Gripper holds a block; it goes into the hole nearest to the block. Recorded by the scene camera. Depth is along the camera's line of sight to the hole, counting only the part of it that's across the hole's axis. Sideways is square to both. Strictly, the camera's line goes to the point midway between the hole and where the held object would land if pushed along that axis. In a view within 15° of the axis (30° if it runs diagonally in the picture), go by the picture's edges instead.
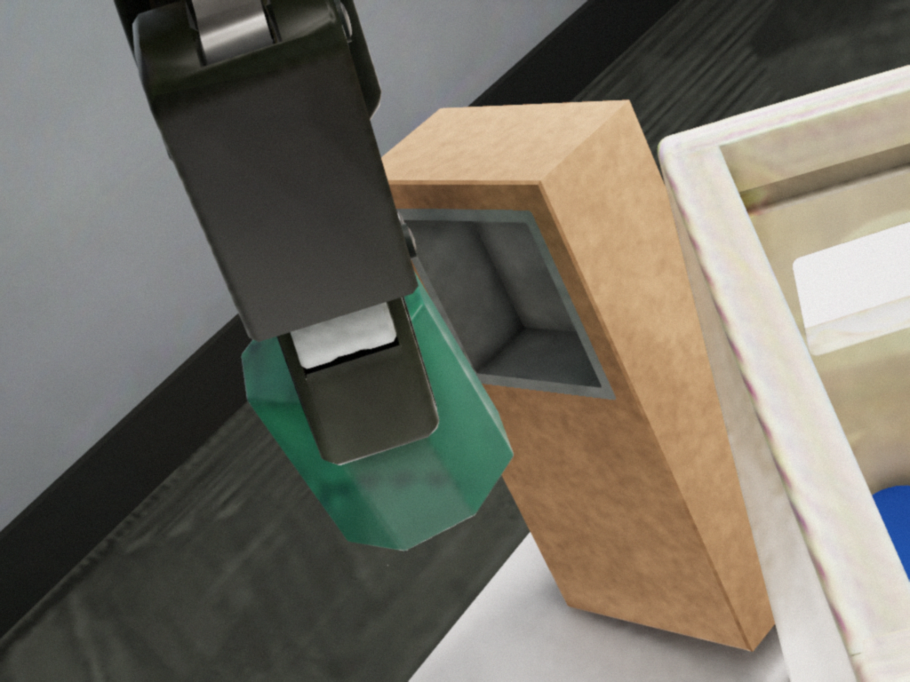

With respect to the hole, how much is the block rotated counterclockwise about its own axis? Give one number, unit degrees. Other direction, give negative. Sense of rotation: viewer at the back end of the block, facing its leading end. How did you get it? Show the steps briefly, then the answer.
Across its leading end, its midline runs from (380,261) to (470,408)
Matched to the hole, that would run from (376,261) to (473,409)
So it's rolled about 3° clockwise
So: -3

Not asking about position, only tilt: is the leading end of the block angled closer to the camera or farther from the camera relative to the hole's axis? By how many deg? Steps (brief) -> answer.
If it were straight, the block would be seen about 60° from end-on
It's seen about 59° from end-on
Its back end leans 60 - 59 = 1° closer to the camera, so its leading end points farther from the camera
So: farther, 1°

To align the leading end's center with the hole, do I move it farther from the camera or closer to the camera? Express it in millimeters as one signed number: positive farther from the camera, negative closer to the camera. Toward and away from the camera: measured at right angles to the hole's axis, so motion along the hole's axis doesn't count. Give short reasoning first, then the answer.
Leading end at (426,337), hole at (499,302)
Gap along the axis ≈ 25.0 mm
Pushed straight in, it lands at (503,265)
Its miss has a component of 28.4 px closer to the camera
Scale that way ≈ 2.65 px/mm
Offset = 28.4 / 2.65 = 10.7 mm
So: 10.7
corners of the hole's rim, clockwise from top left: (399,219), (526,222), (602,388), (475,373)
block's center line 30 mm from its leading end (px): (344,446)
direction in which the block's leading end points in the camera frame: [0.51, -0.69, 0.52]
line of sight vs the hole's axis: 57°
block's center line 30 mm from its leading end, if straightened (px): (326,430)
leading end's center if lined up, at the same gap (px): (424,373)
